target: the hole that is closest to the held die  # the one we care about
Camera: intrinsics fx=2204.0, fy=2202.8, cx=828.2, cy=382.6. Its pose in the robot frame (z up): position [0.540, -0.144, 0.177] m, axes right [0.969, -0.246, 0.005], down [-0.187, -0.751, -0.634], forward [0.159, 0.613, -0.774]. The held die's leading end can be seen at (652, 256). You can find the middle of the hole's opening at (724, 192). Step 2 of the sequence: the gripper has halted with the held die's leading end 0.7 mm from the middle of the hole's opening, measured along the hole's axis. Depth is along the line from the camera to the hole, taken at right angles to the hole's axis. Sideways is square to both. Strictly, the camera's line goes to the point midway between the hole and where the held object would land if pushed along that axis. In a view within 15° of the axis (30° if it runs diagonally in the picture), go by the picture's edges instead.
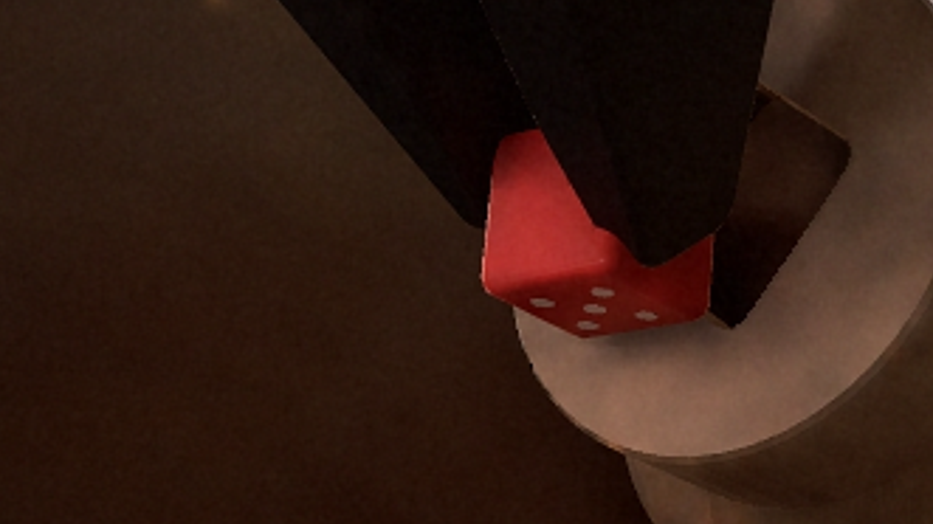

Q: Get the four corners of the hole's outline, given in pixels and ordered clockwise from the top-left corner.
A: (718, 53), (862, 146), (731, 339), (596, 236)

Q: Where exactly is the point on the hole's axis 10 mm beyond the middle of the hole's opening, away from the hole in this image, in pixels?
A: (656, 148)

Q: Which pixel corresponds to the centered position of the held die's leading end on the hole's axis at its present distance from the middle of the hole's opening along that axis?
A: (720, 189)

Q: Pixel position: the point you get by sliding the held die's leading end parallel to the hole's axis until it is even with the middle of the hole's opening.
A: (656, 259)

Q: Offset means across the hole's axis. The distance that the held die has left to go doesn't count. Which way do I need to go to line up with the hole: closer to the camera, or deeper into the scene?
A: Closer to the camera.

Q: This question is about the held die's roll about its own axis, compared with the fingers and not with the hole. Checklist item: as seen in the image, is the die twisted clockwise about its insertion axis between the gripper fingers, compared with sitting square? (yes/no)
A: No

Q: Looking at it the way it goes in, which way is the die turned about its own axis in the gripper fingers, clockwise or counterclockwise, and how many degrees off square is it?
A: 19° counterclockwise

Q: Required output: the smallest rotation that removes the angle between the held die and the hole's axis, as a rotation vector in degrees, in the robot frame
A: [0, 0, 0]

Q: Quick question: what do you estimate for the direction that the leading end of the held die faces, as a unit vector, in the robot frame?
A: [0.58, 0.15, -0.80]

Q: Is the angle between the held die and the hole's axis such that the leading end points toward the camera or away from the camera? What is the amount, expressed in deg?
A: 0 degrees

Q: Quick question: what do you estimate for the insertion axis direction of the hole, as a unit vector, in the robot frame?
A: [0.58, 0.15, -0.80]

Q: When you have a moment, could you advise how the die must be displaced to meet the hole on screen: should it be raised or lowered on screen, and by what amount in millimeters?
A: Raised, 8 mm

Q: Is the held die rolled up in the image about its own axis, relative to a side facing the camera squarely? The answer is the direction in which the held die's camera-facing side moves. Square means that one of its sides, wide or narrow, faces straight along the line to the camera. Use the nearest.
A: Yes

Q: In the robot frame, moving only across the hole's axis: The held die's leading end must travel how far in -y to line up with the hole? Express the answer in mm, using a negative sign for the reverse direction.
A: -2
